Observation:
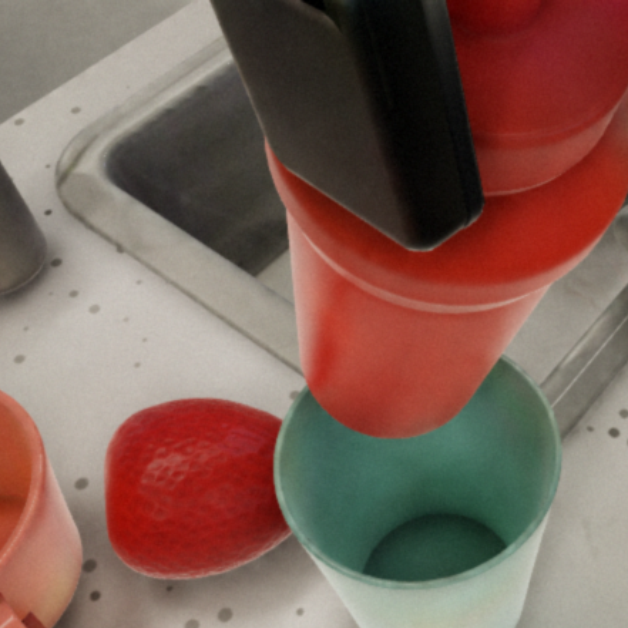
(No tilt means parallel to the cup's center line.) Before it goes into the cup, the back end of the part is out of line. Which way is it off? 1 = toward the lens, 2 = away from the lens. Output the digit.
1
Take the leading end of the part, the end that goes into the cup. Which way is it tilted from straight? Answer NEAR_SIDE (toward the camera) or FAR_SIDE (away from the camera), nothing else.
FAR_SIDE
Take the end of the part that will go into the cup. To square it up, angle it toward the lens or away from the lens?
Toward the lens
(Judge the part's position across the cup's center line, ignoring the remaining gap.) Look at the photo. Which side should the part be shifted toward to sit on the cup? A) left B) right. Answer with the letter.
B
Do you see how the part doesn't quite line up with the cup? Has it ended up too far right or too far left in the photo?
It's ended up too far left.
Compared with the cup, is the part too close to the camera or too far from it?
Too far
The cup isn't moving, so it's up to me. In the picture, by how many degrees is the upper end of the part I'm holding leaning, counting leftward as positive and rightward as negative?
-8°
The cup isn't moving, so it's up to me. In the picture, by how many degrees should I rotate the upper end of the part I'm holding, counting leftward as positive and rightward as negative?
8°
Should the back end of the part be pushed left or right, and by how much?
Left, 8°
